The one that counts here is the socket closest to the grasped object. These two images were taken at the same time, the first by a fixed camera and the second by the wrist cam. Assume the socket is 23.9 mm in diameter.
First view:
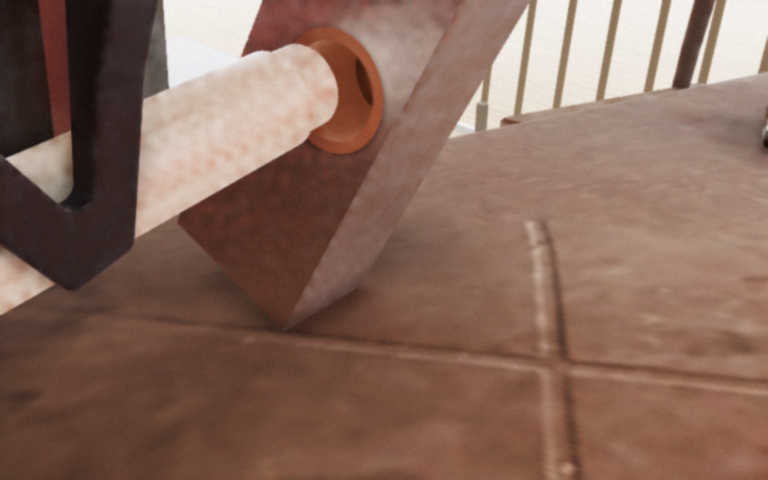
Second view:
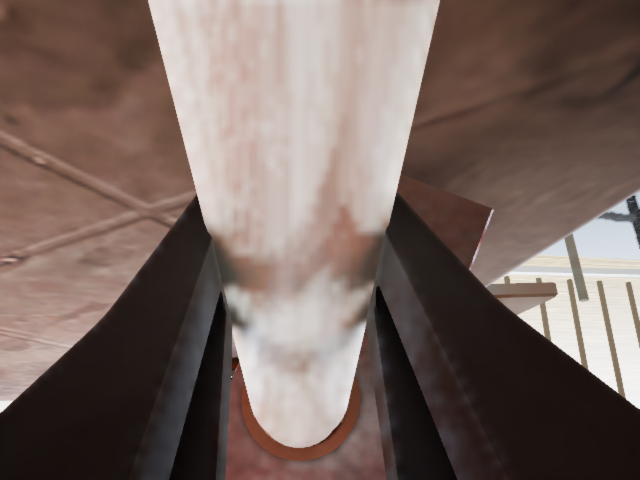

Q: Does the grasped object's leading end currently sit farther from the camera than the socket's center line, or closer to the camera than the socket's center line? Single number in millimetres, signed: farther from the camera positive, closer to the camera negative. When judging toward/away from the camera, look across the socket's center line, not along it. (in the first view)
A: -1.2

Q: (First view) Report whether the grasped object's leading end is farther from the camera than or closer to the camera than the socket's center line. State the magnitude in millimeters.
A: 1.2 mm closer

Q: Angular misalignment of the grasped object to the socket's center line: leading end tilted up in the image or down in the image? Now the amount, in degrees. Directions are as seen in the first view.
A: 8° up

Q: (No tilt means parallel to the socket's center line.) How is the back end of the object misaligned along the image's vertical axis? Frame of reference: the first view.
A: Tilted down

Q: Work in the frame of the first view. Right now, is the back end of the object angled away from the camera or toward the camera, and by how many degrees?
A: Away from the camera, 7 degrees

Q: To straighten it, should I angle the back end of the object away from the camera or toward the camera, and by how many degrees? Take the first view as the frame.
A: Toward the camera, 7 degrees
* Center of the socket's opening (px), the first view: (331, 91)
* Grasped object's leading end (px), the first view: (308, 83)
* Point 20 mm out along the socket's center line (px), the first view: (274, 109)
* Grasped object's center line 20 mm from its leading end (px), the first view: (244, 115)
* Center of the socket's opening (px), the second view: (300, 397)
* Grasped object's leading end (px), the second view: (299, 407)
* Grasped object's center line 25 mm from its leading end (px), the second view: (299, 369)
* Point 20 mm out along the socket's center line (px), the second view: (294, 384)
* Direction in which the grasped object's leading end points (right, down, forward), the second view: [-0.03, 0.55, 0.84]
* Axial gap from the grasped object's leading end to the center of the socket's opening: 8.2 mm
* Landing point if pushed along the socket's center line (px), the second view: (301, 412)
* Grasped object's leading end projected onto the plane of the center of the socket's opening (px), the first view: (330, 76)

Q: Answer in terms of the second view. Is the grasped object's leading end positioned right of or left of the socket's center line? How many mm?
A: 0.3 mm right
